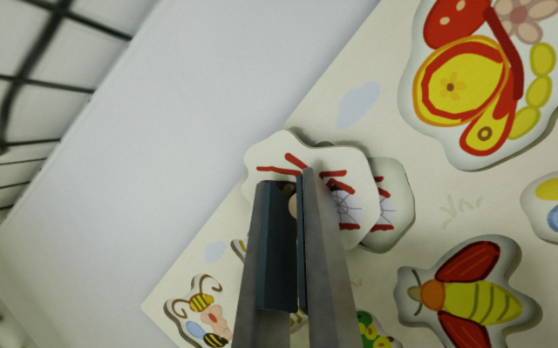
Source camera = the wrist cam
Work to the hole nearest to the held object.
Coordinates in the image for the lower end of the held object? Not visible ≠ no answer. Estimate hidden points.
[303, 195]
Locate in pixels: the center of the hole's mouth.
[339, 204]
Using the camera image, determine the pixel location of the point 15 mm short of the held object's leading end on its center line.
[293, 210]
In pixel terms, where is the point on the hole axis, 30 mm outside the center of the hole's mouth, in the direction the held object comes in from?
[334, 234]
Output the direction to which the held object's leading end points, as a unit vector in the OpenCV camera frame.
[0.35, -0.31, 0.89]
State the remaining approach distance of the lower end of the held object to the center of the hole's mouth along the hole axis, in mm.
9 mm
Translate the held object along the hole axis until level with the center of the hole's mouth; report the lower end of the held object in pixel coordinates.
[306, 189]
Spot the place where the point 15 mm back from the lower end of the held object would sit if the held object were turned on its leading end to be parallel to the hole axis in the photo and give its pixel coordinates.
[295, 208]
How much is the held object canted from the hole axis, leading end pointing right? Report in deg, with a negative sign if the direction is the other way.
+1
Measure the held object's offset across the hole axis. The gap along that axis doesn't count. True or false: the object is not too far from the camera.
True
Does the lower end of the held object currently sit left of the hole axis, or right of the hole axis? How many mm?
left, 17 mm
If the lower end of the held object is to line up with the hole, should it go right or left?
right
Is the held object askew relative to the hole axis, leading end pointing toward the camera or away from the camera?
toward
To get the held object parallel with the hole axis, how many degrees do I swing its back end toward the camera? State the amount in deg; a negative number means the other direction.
+4
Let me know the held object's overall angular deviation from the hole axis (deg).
4°
